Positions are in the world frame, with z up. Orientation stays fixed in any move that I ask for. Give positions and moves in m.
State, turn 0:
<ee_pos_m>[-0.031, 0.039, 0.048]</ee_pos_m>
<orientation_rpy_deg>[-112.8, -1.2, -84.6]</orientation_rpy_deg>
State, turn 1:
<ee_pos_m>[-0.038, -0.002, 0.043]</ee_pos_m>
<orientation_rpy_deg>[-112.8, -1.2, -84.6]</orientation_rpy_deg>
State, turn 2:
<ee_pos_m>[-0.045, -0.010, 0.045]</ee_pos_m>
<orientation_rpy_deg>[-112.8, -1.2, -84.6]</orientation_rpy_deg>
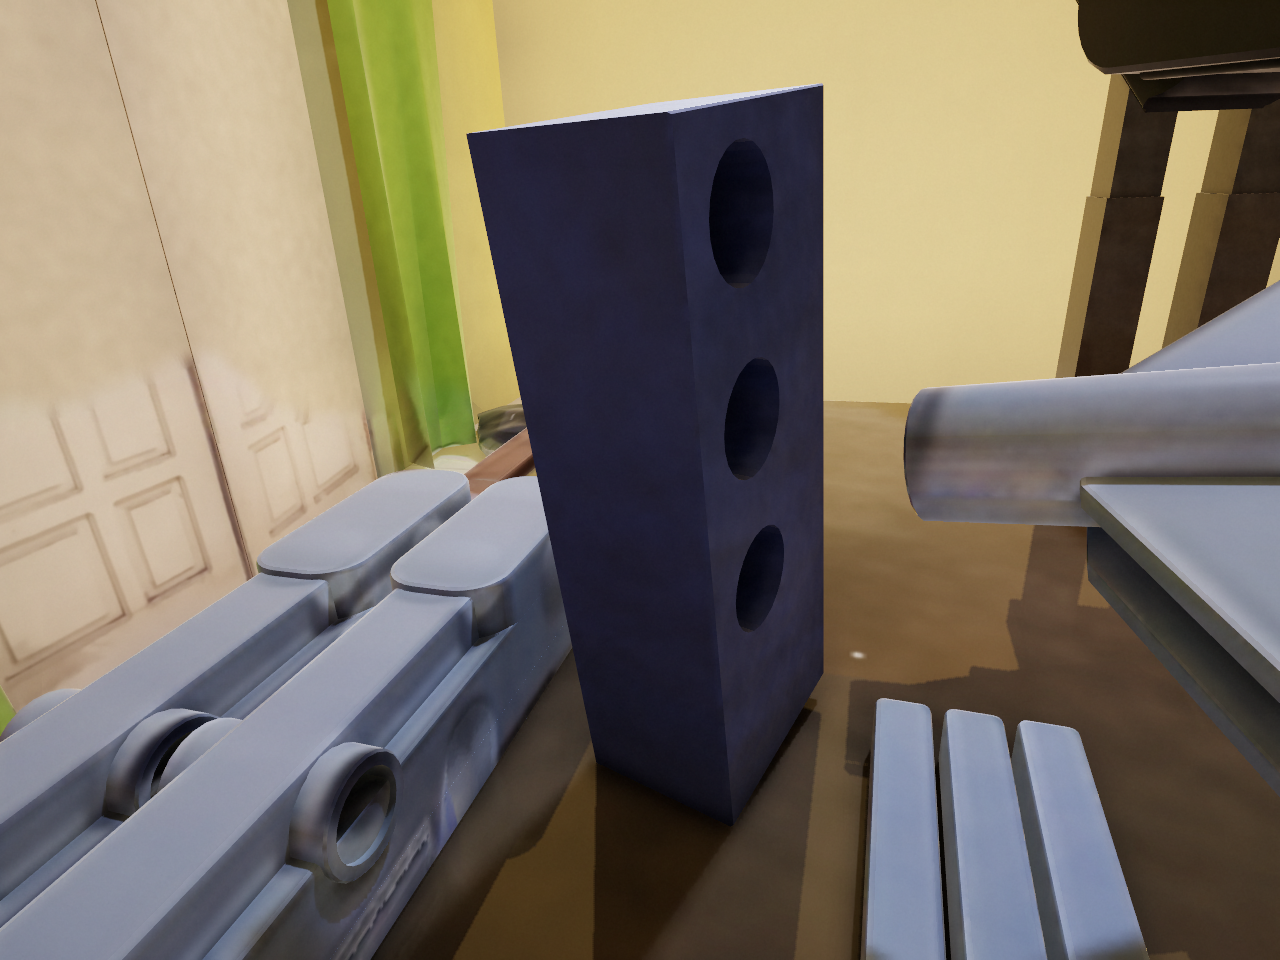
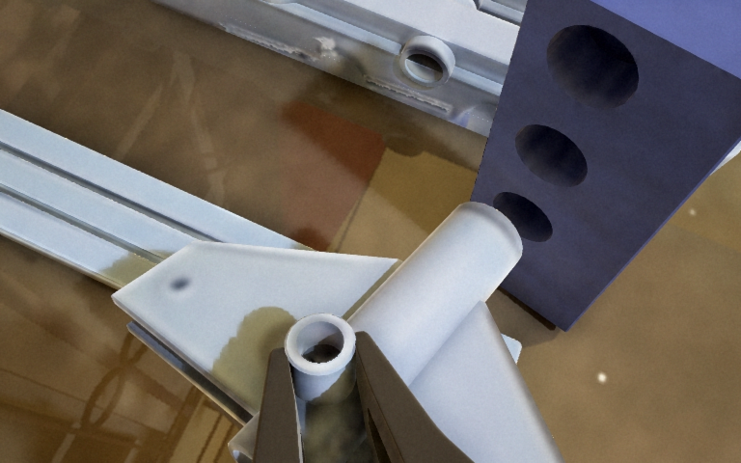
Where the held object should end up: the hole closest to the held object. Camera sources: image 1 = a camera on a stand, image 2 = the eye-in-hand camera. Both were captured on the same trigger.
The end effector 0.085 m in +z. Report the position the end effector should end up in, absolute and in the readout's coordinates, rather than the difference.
[-0.045, -0.010, 0.130]
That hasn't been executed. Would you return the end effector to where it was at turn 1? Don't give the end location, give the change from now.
[0.007, 0.008, -0.002]
